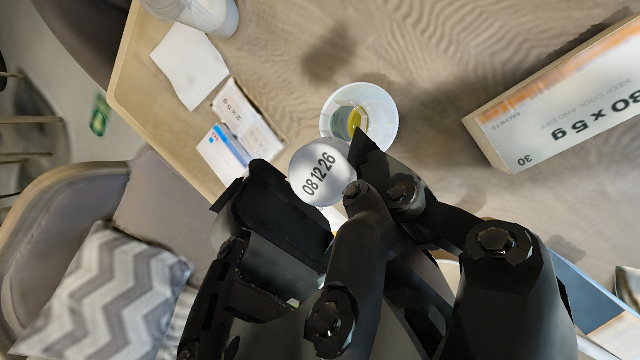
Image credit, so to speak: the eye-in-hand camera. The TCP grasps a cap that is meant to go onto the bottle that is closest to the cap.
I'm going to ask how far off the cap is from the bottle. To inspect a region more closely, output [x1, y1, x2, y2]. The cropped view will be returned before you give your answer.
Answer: [220, 40, 430, 250]
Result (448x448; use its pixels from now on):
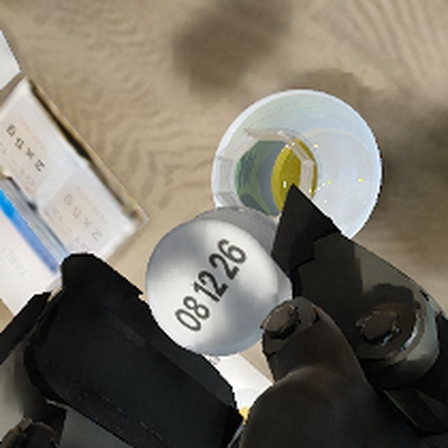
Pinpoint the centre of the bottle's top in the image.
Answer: x=258, y=178
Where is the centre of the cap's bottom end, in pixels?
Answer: x=235, y=269
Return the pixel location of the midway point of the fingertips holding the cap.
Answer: x=235, y=267
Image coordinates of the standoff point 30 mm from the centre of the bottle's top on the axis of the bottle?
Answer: x=227, y=175
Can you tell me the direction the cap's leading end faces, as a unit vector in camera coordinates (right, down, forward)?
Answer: [0.33, -0.27, 0.90]
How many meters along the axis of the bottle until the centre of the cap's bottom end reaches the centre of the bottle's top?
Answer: Hard to tell when looking along the axis: roughly 0.010 to 0.024 m. A look from the side would settle it.
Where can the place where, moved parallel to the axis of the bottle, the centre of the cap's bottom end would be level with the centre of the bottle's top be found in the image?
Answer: x=250, y=260
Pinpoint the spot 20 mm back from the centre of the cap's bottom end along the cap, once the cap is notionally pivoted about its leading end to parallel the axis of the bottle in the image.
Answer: x=210, y=285
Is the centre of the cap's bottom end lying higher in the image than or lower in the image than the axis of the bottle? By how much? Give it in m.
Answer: lower, 0.022 m
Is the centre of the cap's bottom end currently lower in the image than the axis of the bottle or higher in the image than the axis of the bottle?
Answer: lower
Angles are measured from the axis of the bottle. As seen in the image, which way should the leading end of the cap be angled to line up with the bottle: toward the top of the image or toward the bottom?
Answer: bottom
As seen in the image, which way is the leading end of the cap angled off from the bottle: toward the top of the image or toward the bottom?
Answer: top
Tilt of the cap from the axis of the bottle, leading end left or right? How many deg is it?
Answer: right, 2°
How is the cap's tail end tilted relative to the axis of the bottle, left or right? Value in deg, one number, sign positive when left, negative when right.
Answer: 2
